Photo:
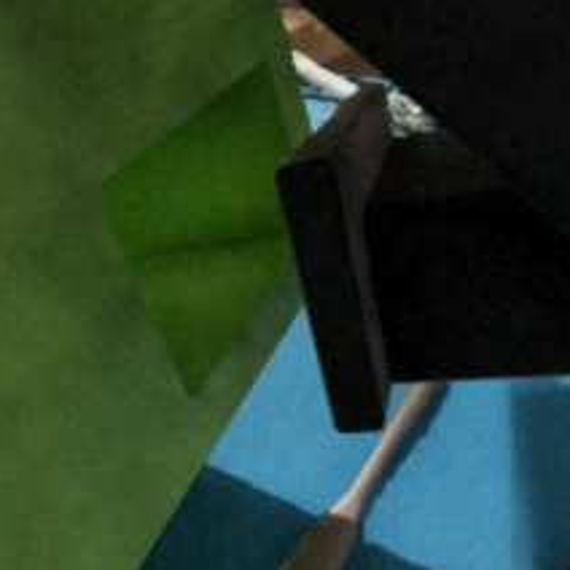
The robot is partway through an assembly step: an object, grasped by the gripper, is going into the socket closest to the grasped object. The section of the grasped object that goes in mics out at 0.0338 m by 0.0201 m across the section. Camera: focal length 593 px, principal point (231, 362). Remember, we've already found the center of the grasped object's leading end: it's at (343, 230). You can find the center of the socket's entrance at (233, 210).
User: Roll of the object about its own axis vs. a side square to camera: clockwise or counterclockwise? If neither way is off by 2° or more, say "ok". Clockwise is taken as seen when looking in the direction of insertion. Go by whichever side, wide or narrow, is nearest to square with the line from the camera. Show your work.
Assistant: Across its leading end, its midline runs from (320, 111) to (363, 332)
Square to the camera, that would run from (327, 111) to (358, 342)
So it's rolled about 16° counterclockwise
Answer: counterclockwise
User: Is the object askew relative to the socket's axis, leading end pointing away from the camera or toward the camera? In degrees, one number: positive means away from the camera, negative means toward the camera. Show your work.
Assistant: If it were straight, the object would be seen about 70° from end-on
It's seen about 78° from end-on
Its rear end leans 78 - 70 = 8° away from the camera, so its leading end points toward the camera
Answer: -8
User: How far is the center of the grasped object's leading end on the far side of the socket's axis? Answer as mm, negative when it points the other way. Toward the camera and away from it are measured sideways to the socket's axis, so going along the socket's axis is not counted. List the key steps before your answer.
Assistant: Leading end at (343, 230), socket at (233, 210)
Gap along the axis ≈ 11.7 mm
Pushed straight in, it lands at (230, 247)
Its miss has a component of 9.2 px toward the camera
Scale that way ≈ 5.16 px/mm
Offset = 9.2 / 5.16 = 1.8 mm
Answer: -1.8
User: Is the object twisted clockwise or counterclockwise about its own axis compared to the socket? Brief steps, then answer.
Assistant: Across its leading end, its midline runs from (320, 111) to (363, 332)
Matched to the socket, that would run from (317, 114) to (365, 326)
So it's rolled about 7° clockwise
Answer: clockwise
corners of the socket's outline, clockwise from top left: (85, 176), (267, 59), (315, 230), (191, 402)
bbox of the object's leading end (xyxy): [261, 87, 384, 438]
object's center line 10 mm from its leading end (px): (466, 209)
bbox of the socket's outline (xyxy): [85, 59, 315, 402]
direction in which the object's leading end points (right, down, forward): [-0.91, 0.08, 0.41]
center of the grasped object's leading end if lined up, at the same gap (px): (346, 189)
